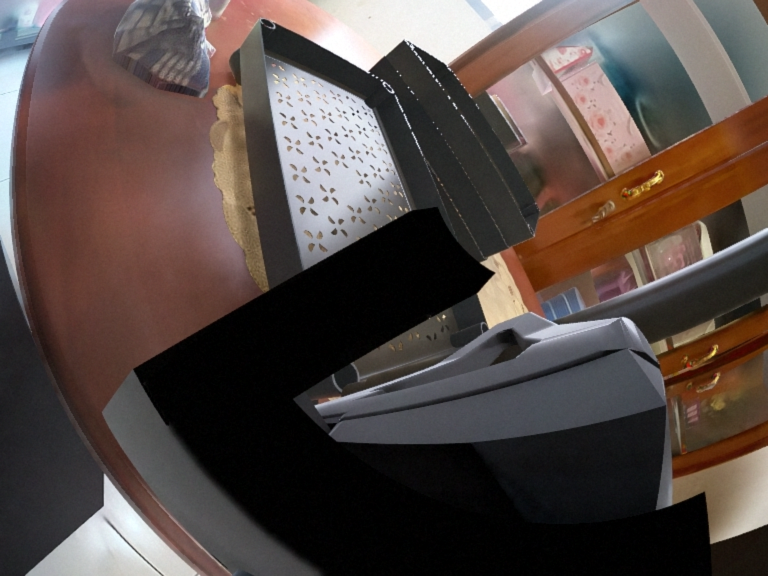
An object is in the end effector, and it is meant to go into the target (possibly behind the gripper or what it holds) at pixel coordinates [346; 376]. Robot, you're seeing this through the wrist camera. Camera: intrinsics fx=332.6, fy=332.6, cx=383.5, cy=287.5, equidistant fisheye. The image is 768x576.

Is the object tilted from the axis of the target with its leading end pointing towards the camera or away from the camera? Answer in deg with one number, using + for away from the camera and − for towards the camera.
-0.5

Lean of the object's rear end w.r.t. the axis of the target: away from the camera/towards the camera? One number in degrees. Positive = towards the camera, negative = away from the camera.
-0.5

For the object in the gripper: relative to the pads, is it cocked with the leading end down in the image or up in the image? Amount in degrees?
0.1° down

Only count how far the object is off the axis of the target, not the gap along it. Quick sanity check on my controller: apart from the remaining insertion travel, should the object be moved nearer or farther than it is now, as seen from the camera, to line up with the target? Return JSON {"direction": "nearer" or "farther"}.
{"direction": "farther"}

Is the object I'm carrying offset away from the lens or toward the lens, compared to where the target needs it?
It's offset toward the lens.

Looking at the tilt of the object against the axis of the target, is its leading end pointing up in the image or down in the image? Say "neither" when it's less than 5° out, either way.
neither
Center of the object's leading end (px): (351, 397)
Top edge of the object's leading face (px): (348, 384)
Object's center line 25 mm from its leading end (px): (391, 390)
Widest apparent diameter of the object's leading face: 28 px
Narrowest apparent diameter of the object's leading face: 21 px
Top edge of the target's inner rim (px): (342, 362)
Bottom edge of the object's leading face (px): (355, 411)
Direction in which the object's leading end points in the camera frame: [-0.72, 0.35, 0.60]
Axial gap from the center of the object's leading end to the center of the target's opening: 1.3 mm
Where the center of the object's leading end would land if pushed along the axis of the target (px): (349, 398)
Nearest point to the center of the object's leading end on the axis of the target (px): (347, 376)
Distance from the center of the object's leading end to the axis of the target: 10.6 mm
